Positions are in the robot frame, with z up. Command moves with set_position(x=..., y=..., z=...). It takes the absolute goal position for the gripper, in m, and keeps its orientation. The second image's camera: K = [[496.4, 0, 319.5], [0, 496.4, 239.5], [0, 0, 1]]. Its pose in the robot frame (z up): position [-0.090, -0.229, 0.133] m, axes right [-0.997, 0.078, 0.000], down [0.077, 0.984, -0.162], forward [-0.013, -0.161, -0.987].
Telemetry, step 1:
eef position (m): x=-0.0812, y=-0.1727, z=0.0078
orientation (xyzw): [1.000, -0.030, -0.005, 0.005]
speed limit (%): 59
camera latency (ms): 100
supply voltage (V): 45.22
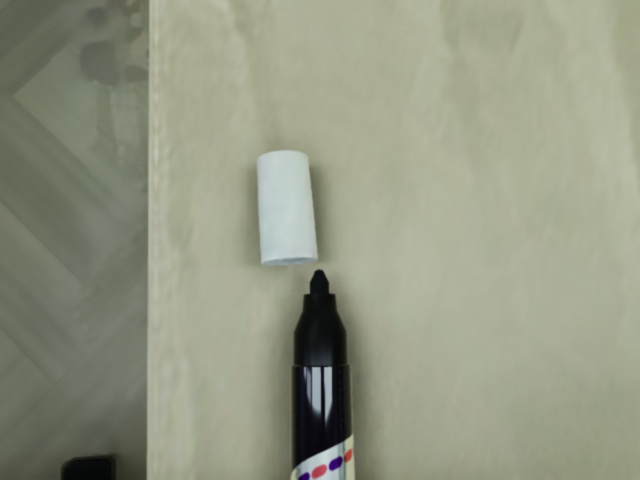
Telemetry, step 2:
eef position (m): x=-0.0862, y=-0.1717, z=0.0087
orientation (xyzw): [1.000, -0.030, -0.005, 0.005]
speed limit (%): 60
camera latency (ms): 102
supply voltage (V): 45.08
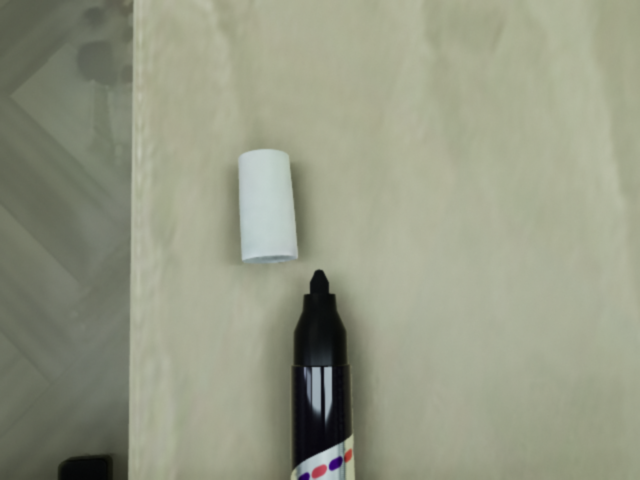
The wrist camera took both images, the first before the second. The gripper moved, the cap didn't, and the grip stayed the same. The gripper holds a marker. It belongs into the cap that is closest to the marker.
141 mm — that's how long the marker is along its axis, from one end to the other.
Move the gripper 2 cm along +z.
set_position(x=-0.0862, y=-0.1717, z=0.0287)

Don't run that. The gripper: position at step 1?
x=-0.0812, y=-0.1727, z=0.0078
